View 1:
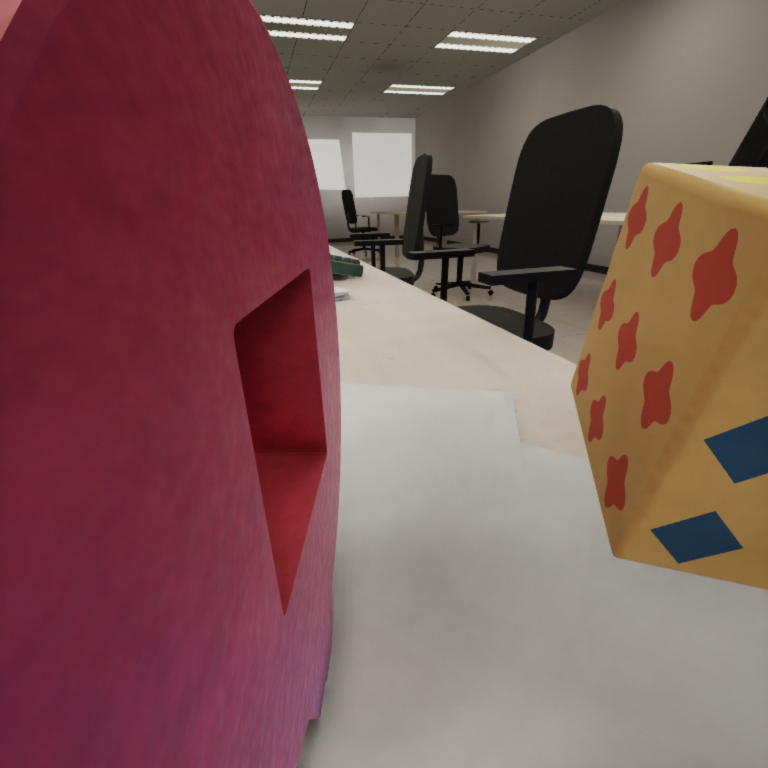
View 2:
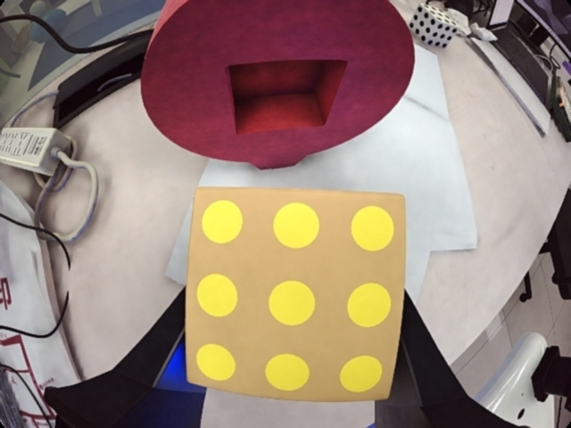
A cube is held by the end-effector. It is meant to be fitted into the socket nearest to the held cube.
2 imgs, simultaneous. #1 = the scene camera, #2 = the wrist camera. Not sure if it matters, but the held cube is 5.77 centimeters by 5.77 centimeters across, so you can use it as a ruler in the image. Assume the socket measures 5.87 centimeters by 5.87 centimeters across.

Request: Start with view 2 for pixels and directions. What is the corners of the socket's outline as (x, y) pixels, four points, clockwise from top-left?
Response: (224, 66), (348, 60), (324, 126), (236, 134)
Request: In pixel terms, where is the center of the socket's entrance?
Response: (284, 100)
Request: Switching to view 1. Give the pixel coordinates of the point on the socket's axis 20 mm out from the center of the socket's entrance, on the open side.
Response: (385, 414)
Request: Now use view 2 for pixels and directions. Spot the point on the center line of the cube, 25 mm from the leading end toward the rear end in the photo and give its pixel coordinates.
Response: (297, 277)
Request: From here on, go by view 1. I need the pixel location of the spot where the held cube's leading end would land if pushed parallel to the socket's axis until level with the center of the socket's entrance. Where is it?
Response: (282, 348)
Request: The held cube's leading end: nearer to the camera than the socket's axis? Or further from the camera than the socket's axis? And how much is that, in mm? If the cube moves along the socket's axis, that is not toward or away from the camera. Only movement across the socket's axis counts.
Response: 13.4 mm nearer
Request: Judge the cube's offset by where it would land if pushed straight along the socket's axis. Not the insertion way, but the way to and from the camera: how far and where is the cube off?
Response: 13.4 mm too close to the camera
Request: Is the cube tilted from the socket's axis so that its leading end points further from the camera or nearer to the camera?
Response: Further
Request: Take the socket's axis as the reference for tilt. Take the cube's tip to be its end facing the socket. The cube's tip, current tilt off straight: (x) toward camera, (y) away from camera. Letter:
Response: y
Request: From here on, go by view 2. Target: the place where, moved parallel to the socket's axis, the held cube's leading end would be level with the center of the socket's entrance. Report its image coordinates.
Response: (273, 77)
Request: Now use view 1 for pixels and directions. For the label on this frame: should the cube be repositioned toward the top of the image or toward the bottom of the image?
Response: Bottom
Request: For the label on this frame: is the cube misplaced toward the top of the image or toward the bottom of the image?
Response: Top
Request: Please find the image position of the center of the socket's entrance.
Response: (298, 415)
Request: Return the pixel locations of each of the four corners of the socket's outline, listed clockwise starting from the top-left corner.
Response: (231, 326), (309, 266), (327, 452), (284, 620)
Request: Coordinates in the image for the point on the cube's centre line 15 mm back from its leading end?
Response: (713, 352)
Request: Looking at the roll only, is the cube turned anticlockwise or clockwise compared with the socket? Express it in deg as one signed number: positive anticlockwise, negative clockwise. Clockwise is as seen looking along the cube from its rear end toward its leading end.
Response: 9
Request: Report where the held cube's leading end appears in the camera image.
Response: (626, 342)
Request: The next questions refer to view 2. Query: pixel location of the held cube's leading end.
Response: (300, 209)
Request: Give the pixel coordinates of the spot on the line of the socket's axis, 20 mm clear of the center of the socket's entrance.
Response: (291, 128)
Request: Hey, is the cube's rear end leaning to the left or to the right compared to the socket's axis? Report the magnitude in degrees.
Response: 13 deg left
